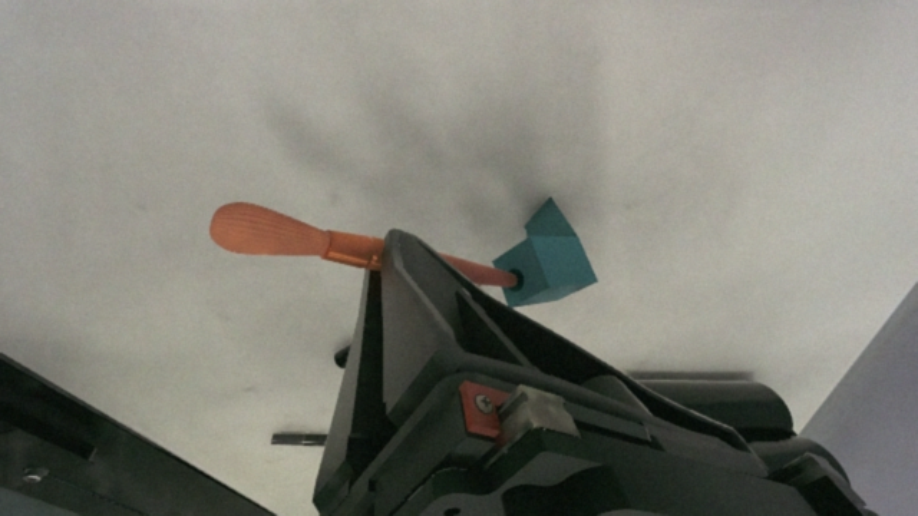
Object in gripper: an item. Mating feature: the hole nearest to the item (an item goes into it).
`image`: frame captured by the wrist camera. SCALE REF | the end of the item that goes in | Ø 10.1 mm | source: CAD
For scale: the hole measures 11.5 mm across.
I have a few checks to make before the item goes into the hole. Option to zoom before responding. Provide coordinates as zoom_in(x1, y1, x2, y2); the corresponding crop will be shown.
zoom_in(430, 200, 580, 350)
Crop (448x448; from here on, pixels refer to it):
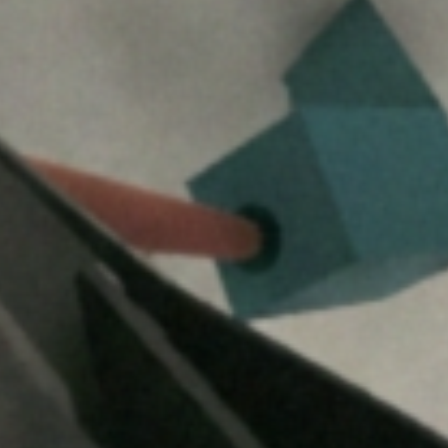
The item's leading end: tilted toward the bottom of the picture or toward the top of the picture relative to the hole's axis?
Down
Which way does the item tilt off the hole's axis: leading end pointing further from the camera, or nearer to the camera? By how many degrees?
2° further
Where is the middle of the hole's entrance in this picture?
[253, 239]
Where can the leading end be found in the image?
[249, 241]
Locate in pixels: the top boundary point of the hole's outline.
[250, 203]
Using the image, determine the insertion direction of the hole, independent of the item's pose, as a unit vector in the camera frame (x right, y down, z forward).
[0.76, -0.02, 0.65]
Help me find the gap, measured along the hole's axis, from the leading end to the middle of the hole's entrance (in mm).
0.8
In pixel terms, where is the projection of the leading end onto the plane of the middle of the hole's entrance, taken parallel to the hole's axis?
[252, 240]
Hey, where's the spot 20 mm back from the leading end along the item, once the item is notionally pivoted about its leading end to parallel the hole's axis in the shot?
[159, 249]
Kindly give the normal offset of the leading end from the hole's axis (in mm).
0.3
